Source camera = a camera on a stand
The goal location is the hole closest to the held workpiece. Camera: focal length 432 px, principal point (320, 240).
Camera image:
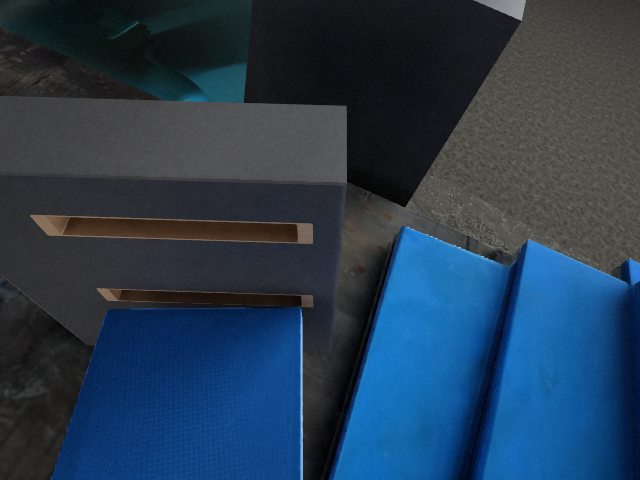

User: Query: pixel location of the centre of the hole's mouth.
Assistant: (207, 298)
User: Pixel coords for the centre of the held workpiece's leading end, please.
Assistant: (207, 310)
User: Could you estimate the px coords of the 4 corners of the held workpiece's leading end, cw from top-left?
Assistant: (109, 304), (301, 306), (302, 315), (118, 313)
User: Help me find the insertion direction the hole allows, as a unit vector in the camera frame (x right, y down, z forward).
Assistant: [0.03, -0.83, 0.56]
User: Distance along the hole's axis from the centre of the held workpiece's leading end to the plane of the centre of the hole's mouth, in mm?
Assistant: 6.2 mm
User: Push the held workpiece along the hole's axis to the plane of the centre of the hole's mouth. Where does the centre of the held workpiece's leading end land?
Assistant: (210, 294)
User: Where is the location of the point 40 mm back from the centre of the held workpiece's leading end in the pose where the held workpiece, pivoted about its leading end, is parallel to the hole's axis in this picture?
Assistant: (184, 431)
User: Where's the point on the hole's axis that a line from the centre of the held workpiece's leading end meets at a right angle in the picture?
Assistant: (204, 313)
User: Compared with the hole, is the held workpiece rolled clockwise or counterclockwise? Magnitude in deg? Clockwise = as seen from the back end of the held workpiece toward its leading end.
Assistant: counterclockwise, 1°
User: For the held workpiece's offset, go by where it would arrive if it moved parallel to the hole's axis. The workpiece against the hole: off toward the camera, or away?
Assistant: toward the camera
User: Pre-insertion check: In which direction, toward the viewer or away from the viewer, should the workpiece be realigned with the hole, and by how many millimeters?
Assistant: Away from the viewer, 3.5 mm
